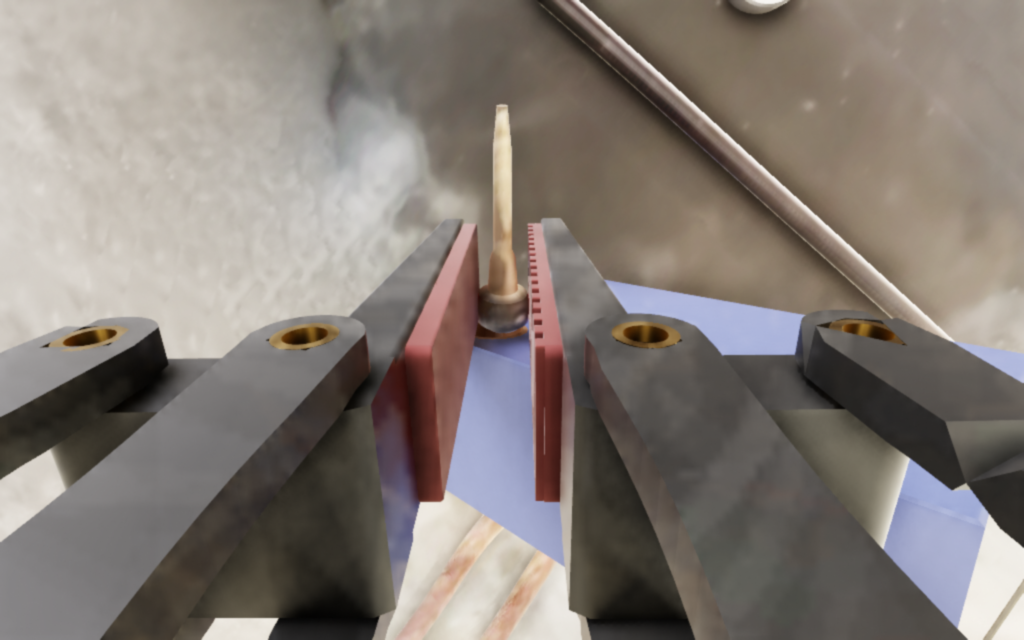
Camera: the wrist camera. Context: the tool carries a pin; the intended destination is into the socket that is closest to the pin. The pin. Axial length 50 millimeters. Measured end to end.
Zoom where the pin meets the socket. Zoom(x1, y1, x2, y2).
zoom(350, 110, 660, 420)
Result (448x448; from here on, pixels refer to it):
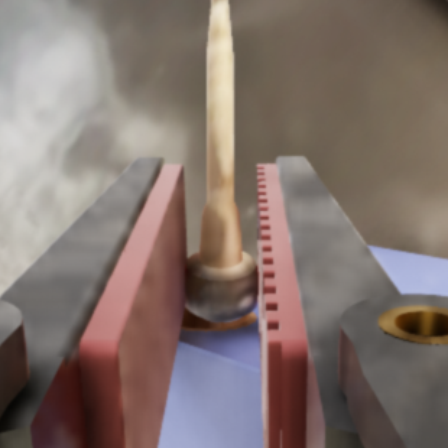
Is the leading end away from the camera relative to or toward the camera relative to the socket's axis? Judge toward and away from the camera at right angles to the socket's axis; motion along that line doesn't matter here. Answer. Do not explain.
toward
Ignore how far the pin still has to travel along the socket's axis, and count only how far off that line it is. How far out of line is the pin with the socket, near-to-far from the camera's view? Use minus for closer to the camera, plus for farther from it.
-4.5 mm
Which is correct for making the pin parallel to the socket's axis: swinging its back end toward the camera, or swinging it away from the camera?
away
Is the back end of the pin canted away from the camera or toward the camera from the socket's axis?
toward
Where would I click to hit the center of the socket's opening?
[207, 317]
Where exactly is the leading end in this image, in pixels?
[221, 311]
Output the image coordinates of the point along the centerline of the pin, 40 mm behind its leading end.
[220, 67]
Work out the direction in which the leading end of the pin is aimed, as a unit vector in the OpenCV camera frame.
[-0.01, 0.84, 0.55]
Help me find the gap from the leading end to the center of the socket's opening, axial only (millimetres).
2.3 mm
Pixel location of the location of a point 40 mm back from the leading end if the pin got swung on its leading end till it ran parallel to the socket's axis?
[219, 55]
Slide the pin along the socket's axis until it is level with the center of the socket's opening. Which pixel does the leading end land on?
[221, 325]
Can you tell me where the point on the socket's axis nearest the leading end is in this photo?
[207, 304]
